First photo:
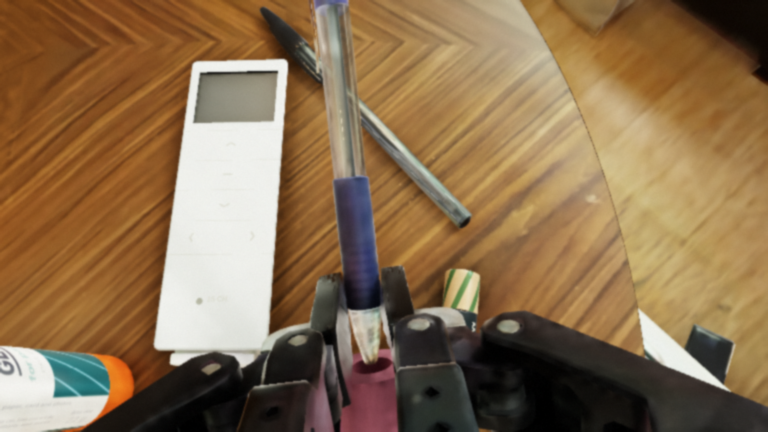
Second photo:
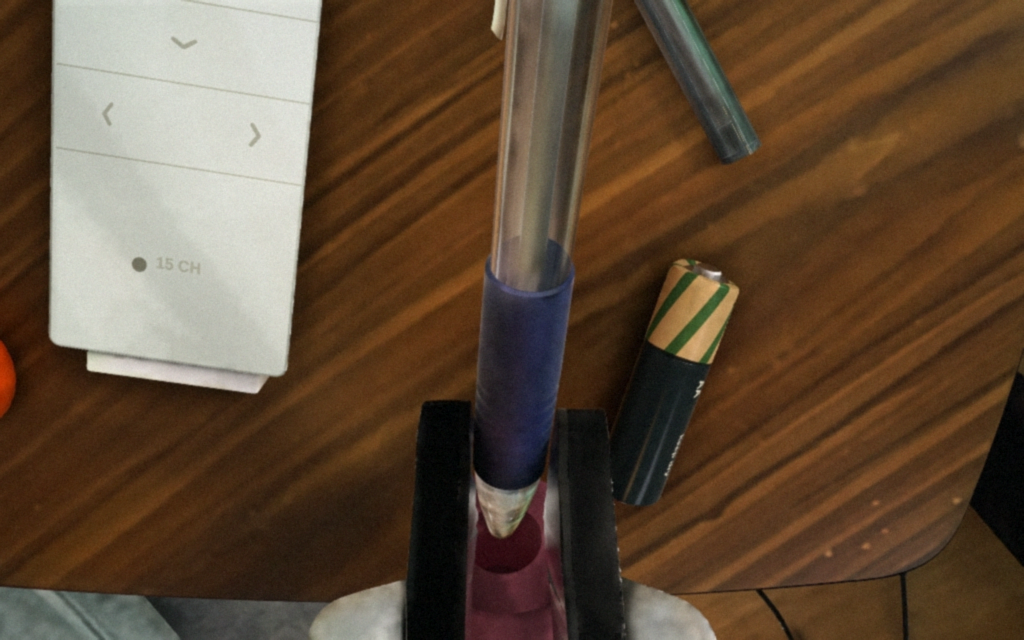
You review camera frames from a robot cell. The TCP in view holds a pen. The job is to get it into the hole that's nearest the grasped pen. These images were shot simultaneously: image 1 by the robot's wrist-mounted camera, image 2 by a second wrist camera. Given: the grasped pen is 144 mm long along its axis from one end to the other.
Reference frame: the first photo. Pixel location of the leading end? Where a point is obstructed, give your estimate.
(370,362)
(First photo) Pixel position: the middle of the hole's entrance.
(371,365)
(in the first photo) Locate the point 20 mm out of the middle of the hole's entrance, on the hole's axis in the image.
(363,301)
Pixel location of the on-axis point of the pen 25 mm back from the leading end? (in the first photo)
(362,285)
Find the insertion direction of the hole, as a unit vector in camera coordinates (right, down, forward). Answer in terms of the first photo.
[0.13, 0.99, 0.08]
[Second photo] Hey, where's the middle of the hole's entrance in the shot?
(503,538)
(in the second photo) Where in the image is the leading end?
(501,528)
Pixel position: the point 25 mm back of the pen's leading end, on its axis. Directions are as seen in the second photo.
(511,433)
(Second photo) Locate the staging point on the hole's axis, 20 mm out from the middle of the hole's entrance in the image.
(507,455)
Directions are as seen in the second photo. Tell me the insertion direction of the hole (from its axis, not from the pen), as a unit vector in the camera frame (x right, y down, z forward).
[-0.04, 0.75, 0.66]
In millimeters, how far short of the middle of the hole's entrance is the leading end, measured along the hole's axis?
0.2 mm
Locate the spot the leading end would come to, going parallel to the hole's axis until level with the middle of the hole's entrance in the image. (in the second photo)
(501,529)
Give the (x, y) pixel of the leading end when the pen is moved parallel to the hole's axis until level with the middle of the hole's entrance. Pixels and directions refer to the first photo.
(371,363)
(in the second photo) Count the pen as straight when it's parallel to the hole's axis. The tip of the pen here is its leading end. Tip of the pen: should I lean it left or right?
Right.
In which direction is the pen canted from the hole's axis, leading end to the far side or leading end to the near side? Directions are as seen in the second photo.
Far side
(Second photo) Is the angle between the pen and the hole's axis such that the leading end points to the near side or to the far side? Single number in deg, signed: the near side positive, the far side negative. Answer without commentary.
-5
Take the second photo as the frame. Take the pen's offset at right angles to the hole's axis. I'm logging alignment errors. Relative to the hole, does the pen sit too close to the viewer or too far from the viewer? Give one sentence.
It sits too far from the viewer.
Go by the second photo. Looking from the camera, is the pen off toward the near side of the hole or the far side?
Far side
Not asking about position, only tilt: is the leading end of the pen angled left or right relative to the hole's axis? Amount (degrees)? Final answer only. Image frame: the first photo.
1 degree left
